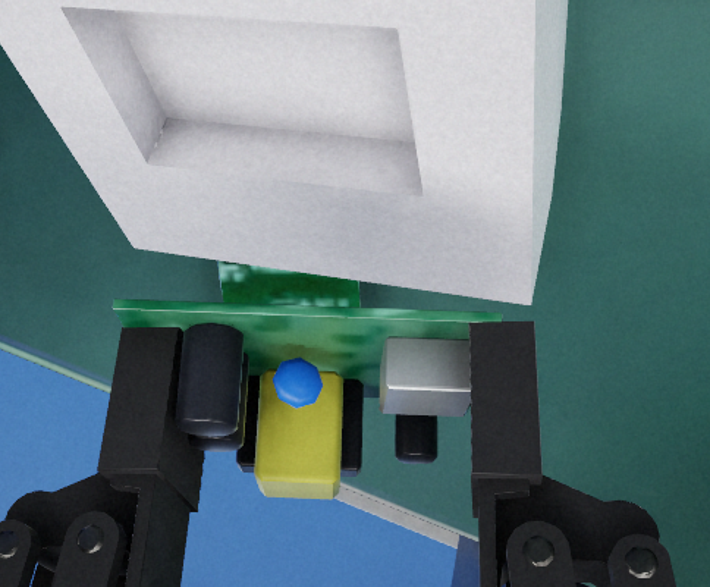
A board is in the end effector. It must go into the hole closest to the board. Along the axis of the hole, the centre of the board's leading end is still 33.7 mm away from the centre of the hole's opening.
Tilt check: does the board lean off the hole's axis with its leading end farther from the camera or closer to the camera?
closer
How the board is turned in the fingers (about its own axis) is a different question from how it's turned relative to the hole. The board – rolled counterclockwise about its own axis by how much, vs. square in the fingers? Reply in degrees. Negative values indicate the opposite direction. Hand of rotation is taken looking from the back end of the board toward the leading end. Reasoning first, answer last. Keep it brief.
Across its leading end, its midline runs from [139, 344] to [480, 357]
Square in the fingers, that would run from [145, 353] to [482, 349]
So it's rolled about 9° clockwise
Answer: -9
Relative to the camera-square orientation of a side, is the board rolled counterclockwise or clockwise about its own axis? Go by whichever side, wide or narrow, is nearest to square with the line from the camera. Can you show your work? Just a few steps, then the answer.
Across its leading end, its midline runs from [139, 344] to [480, 357]
Square to the camera, that would run from [138, 343] to [479, 359]
So it's rolled about 2° counterclockwise
Answer: counterclockwise
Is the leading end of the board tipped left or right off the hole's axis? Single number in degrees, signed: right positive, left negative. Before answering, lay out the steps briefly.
Leading end at [309, 351]
10 mm back along its center line: [305, 420]
If it were straight, that would be at [289, 416]
The difference has a component of 17.0 px right
At about 7.32 px/mm, that's 17.0 / 7.32 = 2.3 mm
Its back end leans asin(2.3 / 10) = 13° that way, so its leading end points left
Answer: -13
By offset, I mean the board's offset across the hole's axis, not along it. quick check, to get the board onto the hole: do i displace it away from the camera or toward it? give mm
toward the camera, 3.2 mm
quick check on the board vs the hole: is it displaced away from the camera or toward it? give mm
away from the camera, 3.2 mm
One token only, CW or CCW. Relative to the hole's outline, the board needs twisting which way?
CCW
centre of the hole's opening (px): [252, 107]
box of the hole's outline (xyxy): [59, 6, 423, 196]
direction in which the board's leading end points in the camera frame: [0.04, -0.93, 0.37]
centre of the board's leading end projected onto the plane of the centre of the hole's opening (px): [366, 158]
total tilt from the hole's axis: 14°
